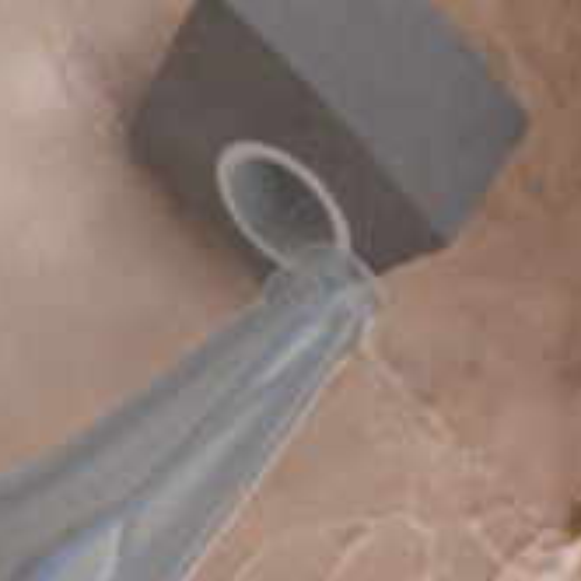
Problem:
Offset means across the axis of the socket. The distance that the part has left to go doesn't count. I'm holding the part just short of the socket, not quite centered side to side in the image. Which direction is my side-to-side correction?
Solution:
Leftward.
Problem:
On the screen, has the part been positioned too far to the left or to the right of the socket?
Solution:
It has been positioned too far to the right.
